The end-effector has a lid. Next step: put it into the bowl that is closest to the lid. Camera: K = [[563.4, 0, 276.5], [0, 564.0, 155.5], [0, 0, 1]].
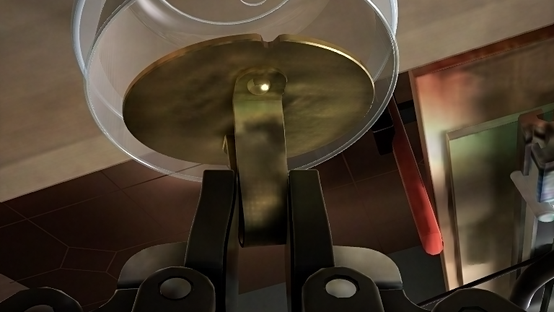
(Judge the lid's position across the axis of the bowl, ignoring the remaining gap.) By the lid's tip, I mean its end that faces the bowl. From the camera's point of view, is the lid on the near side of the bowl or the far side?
The near side.

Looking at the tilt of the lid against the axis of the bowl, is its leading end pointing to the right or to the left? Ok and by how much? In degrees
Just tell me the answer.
1.3° right

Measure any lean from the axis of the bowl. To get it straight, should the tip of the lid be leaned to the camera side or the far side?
Lean it 12.3° to the far side.

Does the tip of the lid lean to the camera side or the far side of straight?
It leans to the camera side, by 12.3°.

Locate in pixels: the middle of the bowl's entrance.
(246,95)

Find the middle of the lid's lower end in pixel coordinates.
(250,108)

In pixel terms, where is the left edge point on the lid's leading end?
(126,122)

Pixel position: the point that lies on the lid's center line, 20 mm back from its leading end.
(259,185)

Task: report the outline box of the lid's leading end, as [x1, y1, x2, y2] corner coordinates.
[122, 33, 373, 160]

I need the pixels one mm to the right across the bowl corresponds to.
3.6

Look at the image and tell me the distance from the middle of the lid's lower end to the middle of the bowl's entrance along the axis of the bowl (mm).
17.0

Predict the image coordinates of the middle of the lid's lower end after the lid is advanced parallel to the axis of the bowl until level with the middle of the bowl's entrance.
(243,59)

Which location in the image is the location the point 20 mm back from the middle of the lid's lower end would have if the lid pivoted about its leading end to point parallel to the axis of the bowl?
(259,176)
